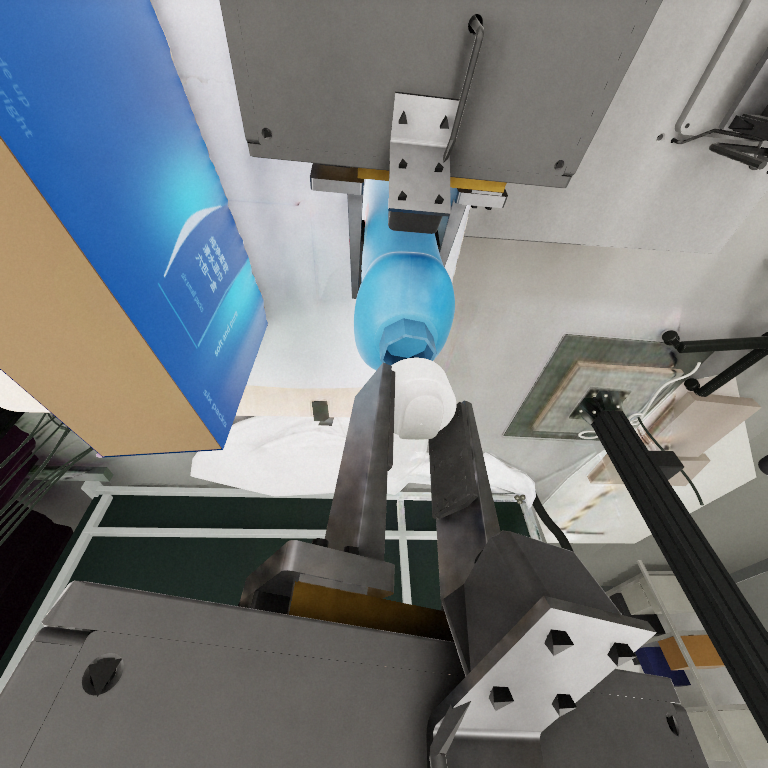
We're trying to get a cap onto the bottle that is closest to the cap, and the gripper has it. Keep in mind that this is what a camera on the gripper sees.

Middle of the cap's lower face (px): (412, 387)
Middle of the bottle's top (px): (408, 356)
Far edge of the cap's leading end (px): (416, 413)
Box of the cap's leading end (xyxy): [378, 358, 447, 414]
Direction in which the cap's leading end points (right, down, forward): [-0.07, -0.58, 0.81]
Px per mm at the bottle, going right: 2.1
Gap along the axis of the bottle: 14.8 mm
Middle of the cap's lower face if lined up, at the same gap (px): (410, 379)
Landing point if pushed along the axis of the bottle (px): (410, 365)
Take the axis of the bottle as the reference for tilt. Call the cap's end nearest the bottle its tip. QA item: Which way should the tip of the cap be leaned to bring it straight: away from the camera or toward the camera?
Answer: The tip should be leaned 10° toward the camera.
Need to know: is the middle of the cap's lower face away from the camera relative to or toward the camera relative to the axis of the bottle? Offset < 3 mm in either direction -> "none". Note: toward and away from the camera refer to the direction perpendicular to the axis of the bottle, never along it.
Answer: Away
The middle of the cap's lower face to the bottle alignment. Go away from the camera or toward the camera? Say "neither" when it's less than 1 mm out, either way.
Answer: Toward
